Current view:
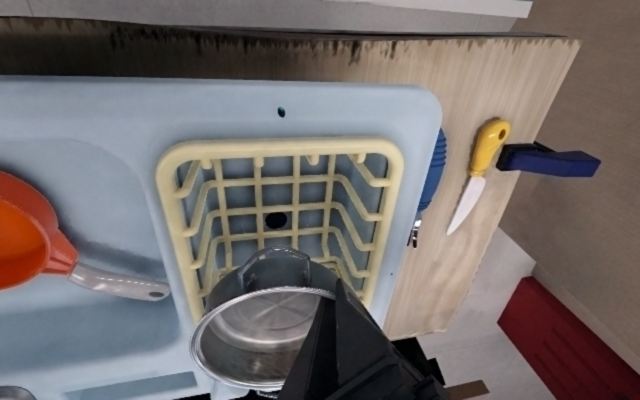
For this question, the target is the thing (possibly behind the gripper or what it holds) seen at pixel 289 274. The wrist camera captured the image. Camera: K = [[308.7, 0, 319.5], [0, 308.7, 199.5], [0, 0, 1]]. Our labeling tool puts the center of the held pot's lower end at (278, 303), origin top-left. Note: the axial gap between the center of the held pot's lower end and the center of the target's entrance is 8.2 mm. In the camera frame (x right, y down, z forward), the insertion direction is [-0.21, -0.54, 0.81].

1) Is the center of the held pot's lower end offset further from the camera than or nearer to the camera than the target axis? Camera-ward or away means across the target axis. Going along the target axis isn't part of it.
further
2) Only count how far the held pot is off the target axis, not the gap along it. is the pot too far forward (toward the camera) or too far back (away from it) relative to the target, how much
too far back, 16 mm
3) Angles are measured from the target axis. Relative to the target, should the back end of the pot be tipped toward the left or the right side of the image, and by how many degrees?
Toward the right side, 3.9 degrees
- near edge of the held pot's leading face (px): (270, 255)
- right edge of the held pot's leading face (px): (342, 293)
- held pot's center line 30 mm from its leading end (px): (280, 345)
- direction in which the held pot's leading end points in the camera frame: [-0.15, -0.55, 0.82]
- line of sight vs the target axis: 47.3°
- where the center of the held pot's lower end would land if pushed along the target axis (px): (277, 293)
